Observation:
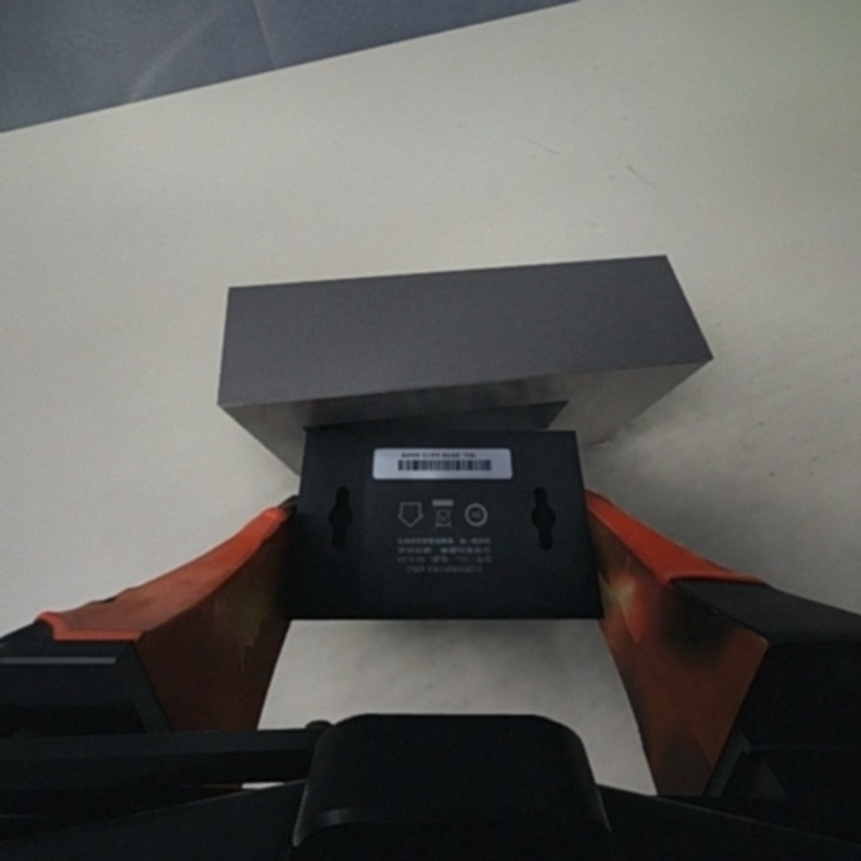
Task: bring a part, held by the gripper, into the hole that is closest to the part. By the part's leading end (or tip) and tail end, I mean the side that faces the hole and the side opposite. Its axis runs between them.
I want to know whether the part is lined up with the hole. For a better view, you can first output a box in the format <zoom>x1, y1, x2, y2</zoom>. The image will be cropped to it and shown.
<zoom>160, 290, 680, 810</zoom>
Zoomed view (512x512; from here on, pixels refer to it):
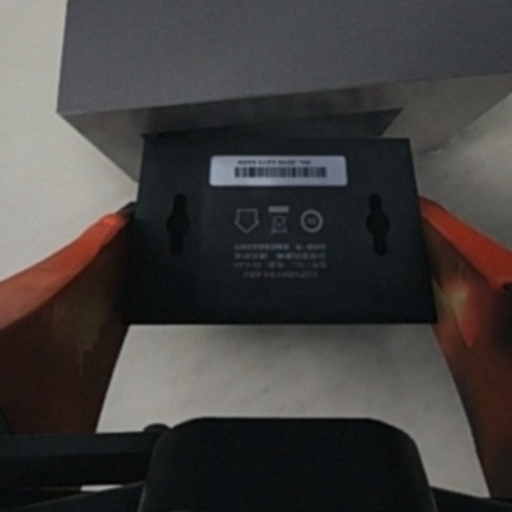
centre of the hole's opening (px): (273, 135)
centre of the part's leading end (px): (276, 150)
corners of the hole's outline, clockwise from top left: (139, 134), (404, 107), (381, 136), (158, 159)
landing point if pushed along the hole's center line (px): (274, 137)
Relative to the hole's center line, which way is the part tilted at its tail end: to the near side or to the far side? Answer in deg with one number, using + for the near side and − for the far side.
1
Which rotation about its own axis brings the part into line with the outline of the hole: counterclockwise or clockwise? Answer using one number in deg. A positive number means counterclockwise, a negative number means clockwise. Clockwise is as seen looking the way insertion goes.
-1
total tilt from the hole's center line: 7°
